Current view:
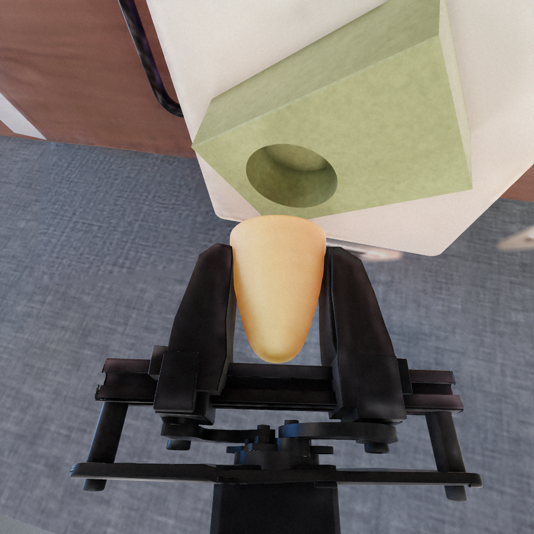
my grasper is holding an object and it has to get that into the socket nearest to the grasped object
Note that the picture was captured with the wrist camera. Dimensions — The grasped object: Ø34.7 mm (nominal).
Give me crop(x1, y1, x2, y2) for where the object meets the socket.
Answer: crop(160, 110, 470, 420)
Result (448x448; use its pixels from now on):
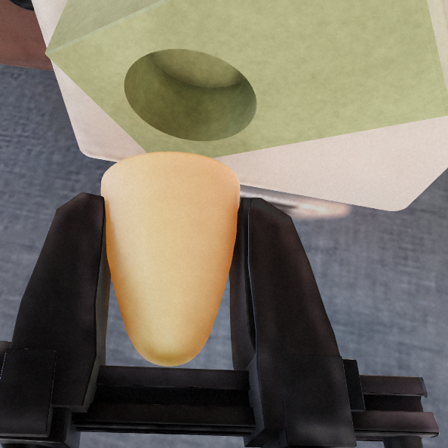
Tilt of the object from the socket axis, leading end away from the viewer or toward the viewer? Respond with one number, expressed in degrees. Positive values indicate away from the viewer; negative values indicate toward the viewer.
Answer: -2
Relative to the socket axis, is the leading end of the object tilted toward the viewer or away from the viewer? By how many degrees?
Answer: 2° toward
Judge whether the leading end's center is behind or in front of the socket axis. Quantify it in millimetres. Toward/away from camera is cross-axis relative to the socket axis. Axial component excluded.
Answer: 4 mm behind
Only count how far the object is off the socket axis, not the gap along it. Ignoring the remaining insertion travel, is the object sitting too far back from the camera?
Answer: Yes.
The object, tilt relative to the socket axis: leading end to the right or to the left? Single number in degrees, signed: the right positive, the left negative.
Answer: -12
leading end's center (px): (170, 184)
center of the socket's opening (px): (188, 100)
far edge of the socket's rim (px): (179, 138)
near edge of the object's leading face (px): (179, 149)
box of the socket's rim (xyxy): [124, 48, 256, 141]
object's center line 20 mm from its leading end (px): (168, 260)
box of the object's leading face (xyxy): [101, 149, 239, 211]
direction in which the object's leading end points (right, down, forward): [0.02, -0.93, 0.36]
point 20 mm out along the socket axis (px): (172, 163)
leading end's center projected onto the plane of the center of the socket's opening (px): (188, 110)
